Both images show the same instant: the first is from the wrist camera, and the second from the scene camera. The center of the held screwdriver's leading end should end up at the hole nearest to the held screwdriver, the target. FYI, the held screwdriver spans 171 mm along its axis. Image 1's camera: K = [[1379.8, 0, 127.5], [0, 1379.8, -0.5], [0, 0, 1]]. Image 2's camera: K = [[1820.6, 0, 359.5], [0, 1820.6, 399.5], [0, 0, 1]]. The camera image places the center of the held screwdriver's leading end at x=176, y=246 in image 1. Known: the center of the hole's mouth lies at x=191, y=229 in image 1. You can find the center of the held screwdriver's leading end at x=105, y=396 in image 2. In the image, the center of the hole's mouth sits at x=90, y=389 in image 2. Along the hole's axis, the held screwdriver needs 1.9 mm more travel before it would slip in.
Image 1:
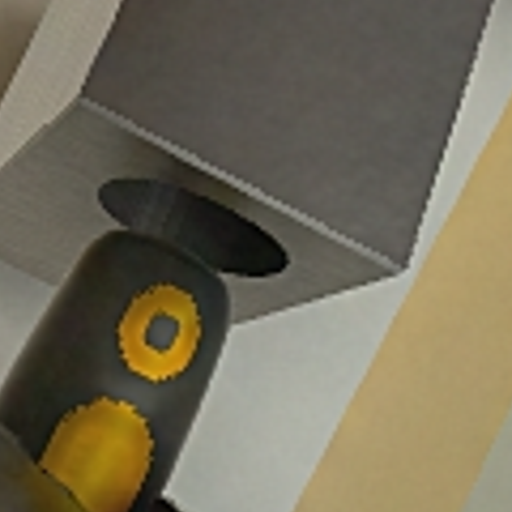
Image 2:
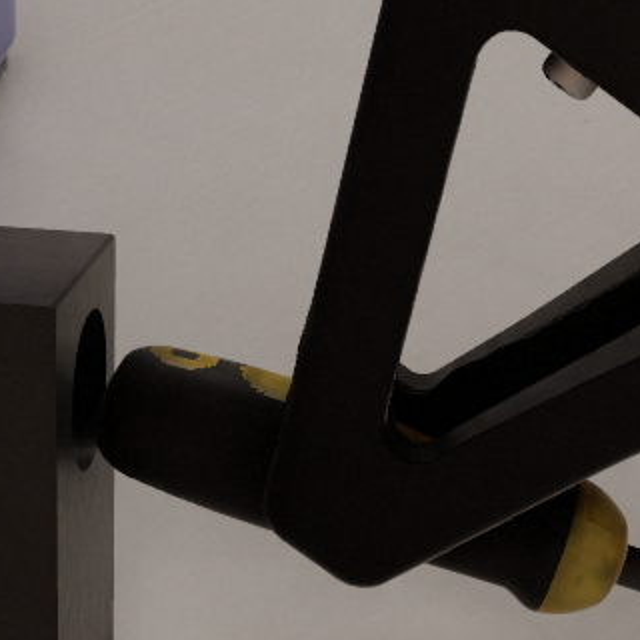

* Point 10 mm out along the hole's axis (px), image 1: x=150, y=329
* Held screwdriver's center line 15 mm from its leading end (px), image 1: x=101, y=397
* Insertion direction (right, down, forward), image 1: [0.38, -0.82, 0.43]
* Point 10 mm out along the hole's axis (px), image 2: x=175, y=395
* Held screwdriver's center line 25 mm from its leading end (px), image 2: x=309, y=463
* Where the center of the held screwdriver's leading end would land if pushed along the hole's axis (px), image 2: x=89, y=395
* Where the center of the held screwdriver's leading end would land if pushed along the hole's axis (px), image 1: x=184, y=227
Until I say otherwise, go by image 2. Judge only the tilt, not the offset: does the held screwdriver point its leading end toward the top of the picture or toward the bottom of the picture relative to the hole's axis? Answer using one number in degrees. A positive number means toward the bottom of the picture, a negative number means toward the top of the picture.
-14
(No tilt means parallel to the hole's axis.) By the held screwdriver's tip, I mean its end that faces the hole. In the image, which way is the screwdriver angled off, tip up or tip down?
Tip up
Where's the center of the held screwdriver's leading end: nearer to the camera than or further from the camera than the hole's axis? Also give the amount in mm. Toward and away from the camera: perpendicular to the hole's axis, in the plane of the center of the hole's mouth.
0.3 mm nearer
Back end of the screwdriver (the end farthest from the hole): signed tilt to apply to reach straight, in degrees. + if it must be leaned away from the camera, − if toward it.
-4°
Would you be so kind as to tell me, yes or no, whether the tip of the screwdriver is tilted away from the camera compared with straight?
No
